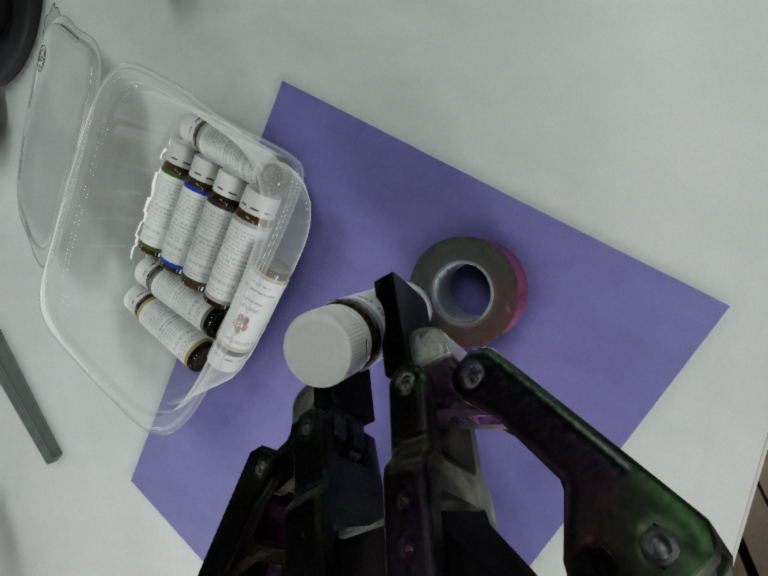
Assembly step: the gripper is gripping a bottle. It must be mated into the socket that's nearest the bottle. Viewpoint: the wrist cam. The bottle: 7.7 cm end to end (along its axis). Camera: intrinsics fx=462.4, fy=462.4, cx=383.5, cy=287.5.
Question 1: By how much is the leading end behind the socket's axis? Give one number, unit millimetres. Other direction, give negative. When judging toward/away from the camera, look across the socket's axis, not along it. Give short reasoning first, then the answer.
Leading end at (407, 308), socket at (462, 292)
Gap along the axis ≈ 27.2 mm
Pushed straight in, it lands at (430, 301)
Its miss has a component of 32.8 px away from the viewer
Scale that way ≈ 2.04 px/mm
Offset = 32.8 / 2.04 = 16.1 mm
Answer: 16.1
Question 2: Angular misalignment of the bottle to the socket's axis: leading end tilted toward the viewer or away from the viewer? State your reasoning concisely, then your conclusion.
Leading end at (407, 308)
50 mm back along its center line: (357, 331)
If it were straight, that would be at (346, 324)
The difference has a component of 9.1 px toward the viewer
At about 2.64 px/mm, that's 9.1 / 2.64 = 3.4 mm
Its tail end leans asin(3.4 / 50) = 4° that way, so its leading end points away from the viewer
Answer: away
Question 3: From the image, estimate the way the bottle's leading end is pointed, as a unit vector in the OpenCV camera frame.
[0.37, -0.11, 0.92]
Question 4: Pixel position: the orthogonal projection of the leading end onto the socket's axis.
(442, 298)
